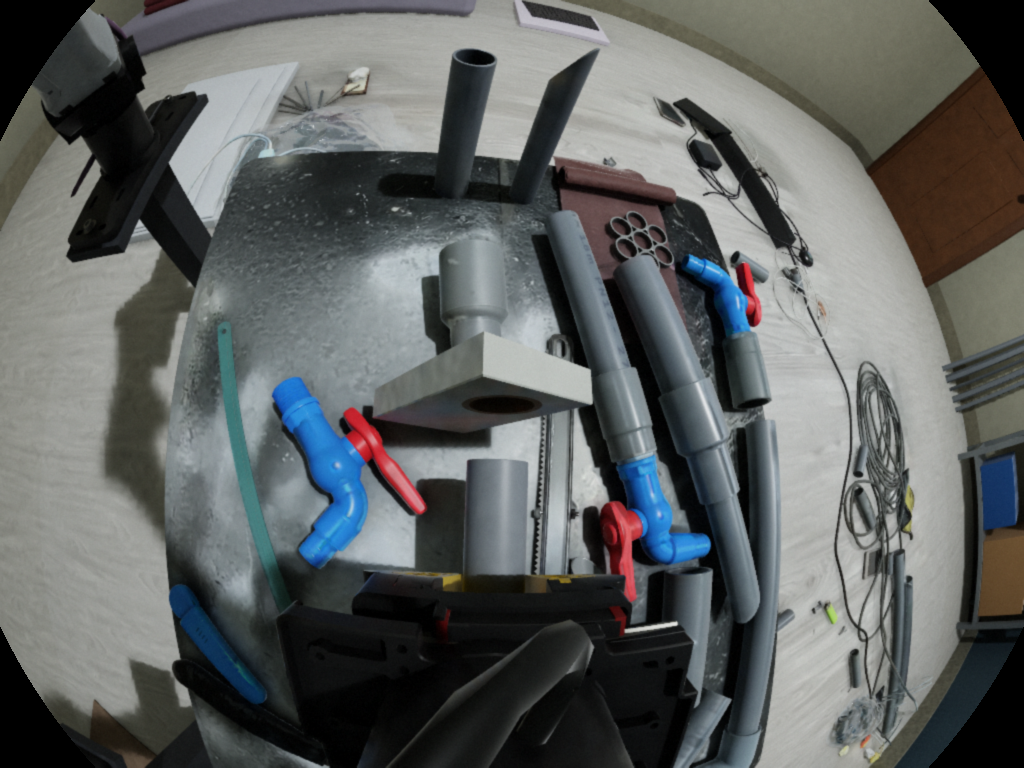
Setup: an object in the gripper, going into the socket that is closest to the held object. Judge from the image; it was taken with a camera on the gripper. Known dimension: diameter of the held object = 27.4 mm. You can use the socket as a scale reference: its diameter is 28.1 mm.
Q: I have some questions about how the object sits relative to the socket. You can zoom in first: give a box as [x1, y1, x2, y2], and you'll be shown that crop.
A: [310, 330, 610, 630]
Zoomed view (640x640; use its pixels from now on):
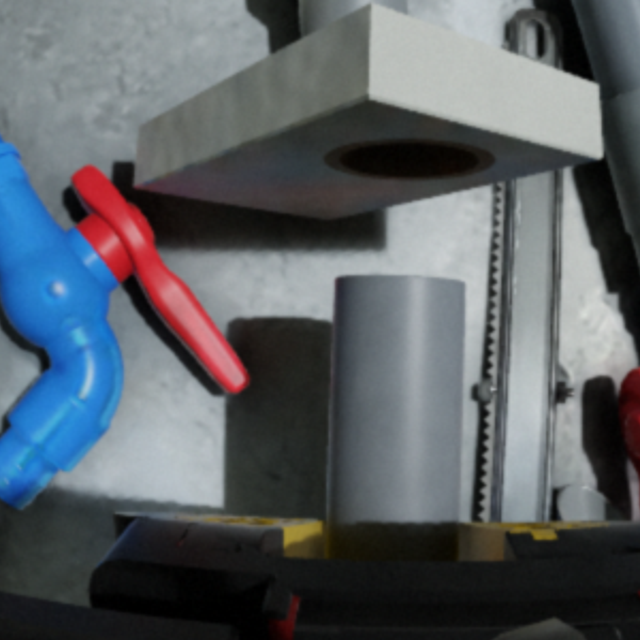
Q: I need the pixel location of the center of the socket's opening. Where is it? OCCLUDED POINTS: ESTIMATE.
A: (409, 161)
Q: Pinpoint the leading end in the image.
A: (400, 280)
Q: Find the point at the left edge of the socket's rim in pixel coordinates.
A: (339, 160)
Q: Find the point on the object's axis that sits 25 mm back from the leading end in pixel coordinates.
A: (396, 399)
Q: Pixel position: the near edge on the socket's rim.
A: (409, 143)
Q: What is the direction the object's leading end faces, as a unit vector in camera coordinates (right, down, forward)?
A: [0.03, -0.96, 0.28]
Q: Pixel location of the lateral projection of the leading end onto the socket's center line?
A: (408, 274)
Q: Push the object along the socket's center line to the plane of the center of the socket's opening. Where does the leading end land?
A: (401, 175)
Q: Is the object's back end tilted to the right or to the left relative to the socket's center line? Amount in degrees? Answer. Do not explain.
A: 1.6 degrees left
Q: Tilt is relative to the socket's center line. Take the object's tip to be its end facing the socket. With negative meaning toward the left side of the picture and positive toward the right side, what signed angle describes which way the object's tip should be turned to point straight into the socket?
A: -1.6°
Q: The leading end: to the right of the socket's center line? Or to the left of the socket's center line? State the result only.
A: Left
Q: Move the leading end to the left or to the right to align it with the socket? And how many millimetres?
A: 1.7 mm right
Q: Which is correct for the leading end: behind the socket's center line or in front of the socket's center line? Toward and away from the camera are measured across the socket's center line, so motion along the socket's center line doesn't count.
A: Behind
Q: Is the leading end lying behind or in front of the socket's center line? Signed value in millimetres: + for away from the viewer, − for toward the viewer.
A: 12.6
